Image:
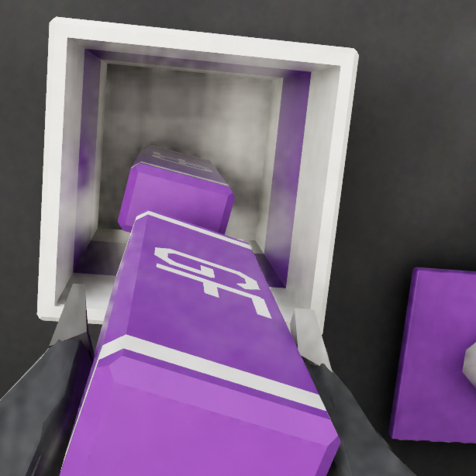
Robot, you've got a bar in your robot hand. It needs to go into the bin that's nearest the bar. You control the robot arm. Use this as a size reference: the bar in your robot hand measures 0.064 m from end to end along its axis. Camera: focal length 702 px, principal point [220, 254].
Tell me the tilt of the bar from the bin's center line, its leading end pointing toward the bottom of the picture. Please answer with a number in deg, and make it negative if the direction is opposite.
-2

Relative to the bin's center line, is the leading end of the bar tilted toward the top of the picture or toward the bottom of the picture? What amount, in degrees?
2° up

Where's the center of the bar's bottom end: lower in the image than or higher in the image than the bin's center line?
Lower

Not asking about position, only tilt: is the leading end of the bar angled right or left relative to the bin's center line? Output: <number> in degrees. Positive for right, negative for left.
0

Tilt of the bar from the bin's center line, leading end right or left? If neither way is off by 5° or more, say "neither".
neither

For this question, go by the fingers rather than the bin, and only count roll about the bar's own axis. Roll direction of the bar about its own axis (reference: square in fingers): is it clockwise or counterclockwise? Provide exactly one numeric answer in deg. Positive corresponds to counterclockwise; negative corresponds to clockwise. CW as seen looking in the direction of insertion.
-14

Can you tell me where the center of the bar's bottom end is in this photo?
[185, 260]

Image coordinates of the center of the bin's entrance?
[194, 188]

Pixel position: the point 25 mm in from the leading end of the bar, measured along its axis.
[189, 309]

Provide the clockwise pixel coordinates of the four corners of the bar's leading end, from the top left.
[140, 204], [256, 243], [229, 314], [115, 278]

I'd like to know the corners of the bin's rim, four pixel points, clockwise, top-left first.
[66, 36], [341, 65], [308, 324], [53, 306]

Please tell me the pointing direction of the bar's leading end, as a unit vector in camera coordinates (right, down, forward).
[-0.07, -0.24, 0.97]

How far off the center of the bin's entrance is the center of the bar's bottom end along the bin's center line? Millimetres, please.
Can't tell exactly when looking along the axis: roughly 0 to 7 mm. A look from the side would help.

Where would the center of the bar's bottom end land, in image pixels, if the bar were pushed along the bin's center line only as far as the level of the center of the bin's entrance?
[185, 256]

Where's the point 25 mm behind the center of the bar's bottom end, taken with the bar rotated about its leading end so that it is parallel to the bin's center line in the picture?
[190, 303]

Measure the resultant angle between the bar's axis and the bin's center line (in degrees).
2
